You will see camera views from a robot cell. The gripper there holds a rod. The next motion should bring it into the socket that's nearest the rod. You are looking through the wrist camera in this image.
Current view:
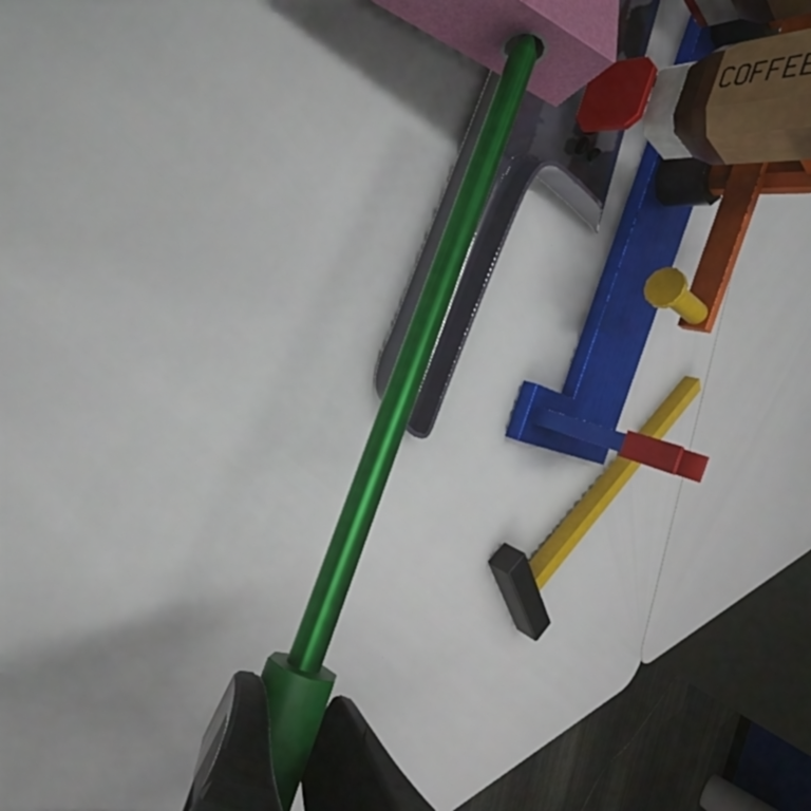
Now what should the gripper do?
Tilt the rod's rear end 12.4 degrees to the right and 4.0 degrees away from the viewer, pivoting on its leading end. Move the rod 8.4 mm away from the viewer. Then slide it straight in.
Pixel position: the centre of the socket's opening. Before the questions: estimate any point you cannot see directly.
x=524, y=49
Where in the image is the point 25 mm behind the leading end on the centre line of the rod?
x=507, y=99
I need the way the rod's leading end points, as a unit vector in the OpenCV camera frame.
[0.33, -0.92, 0.21]
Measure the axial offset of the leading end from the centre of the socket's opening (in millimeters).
3.1
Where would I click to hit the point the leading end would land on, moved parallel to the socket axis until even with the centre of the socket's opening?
x=530, y=29
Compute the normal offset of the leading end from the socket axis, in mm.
8.5
